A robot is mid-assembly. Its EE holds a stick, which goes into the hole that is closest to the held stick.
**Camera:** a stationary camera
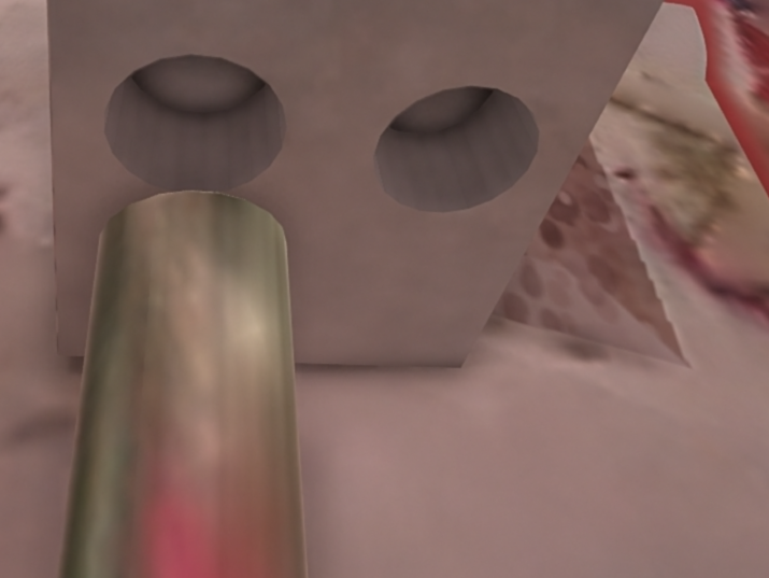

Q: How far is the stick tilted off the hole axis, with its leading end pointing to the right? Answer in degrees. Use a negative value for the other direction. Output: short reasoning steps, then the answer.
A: Leading end at (194, 242)
30 mm back along its center line: (186, 515)
If it were straight, that would be at (183, 496)
The difference has a component of 3.8 px to the right
At about 11.15 px/mm, that's 3.8 / 11.15 = 0.3 mm
Its back end leans asin(0.3 / 30) = 1° that way, so its leading end points to the left
Final answer: -1
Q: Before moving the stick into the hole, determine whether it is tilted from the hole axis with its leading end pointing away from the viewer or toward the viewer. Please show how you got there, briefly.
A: If it were straight, the stick would be seen about 48° from end-on
It's seen about 57° from end-on
Its back end leans 57 - 48 = 9° away from the viewer, so its leading end points toward the viewer
Final answer: toward
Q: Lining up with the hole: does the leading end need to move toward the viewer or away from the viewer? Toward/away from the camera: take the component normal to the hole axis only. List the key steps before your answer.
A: Leading end at (194, 242), hole at (196, 129)
Gap along the axis ≈ 15.7 mm
Pushed straight in, it lands at (198, 155)
Its miss has a component of 25.9 px away from the viewer
Scale that way ≈ 5.68 px/mm
Offset = 25.9 / 5.68 = 4.6 mm
Final answer: toward
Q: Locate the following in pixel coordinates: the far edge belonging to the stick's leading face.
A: (192, 289)
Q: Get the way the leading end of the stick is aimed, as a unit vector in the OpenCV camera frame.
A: [-0.09, -0.75, 0.66]
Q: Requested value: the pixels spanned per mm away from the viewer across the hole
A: 5.8
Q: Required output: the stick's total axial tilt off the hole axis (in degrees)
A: 9°
